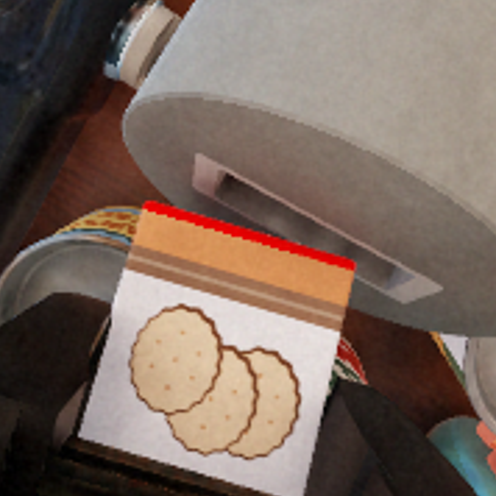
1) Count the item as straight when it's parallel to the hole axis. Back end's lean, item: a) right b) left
a

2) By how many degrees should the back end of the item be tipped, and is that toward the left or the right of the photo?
12.6°, toward the left.

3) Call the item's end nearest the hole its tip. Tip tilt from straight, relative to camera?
3.3° toward the camera.

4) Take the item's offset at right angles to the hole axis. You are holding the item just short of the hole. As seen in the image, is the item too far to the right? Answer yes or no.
No

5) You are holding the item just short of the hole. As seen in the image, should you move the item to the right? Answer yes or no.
Yes
